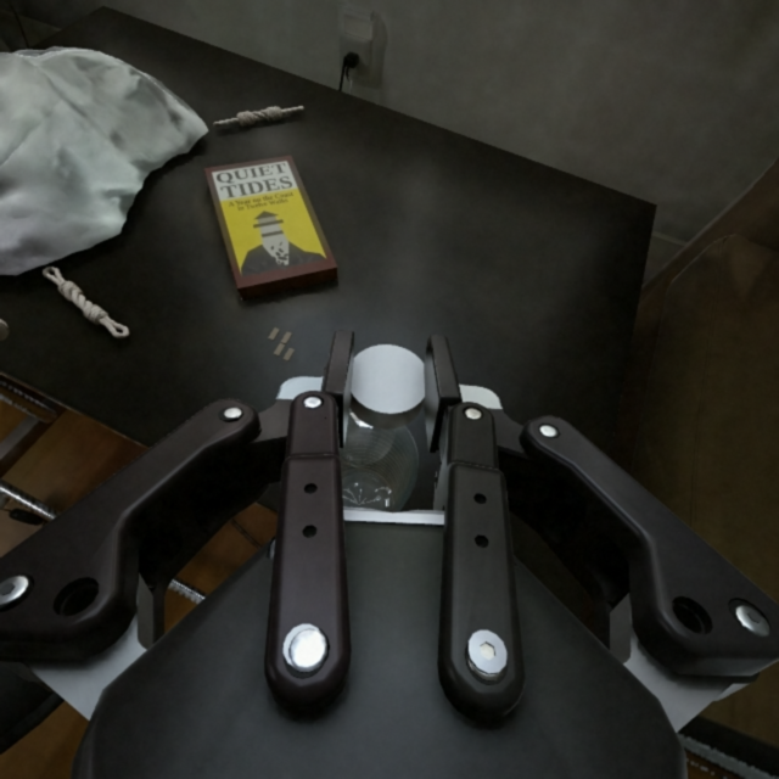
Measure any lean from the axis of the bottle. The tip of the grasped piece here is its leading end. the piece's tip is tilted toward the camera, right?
yes

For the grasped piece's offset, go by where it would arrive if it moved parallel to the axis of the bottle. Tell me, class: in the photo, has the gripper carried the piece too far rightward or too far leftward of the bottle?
It has carried it too far rightward.

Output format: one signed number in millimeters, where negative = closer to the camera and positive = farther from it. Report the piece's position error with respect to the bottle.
8.7
